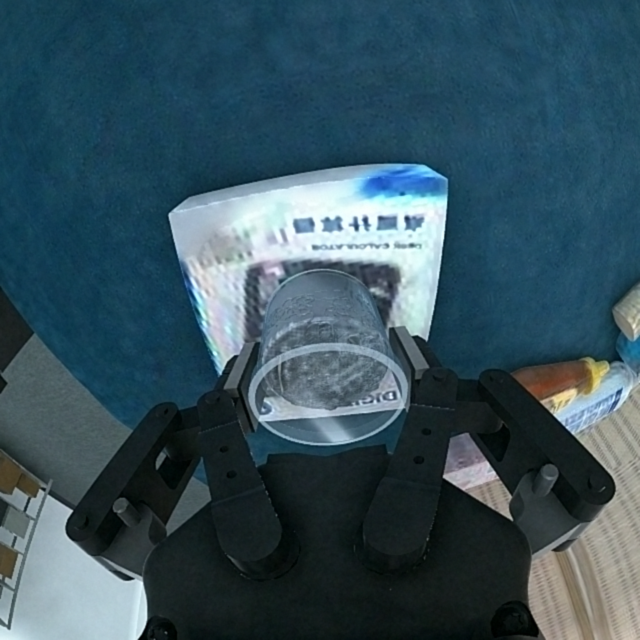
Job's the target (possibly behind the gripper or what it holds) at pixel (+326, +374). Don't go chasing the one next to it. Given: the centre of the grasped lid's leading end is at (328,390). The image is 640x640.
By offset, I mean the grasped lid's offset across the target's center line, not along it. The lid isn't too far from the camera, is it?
No, it isn't.
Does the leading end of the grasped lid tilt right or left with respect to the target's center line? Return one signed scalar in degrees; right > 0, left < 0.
1
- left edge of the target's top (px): (257,379)
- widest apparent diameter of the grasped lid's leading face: 153 px
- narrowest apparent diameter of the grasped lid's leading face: 102 px
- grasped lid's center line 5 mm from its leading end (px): (328,400)
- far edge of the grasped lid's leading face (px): (331,432)
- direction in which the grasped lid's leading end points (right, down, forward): [-0.03, -0.59, 0.80]
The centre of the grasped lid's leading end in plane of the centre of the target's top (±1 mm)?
no
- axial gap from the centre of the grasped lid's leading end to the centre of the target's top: 11.4 mm
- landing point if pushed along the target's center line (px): (326,370)
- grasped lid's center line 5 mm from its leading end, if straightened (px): (329,400)
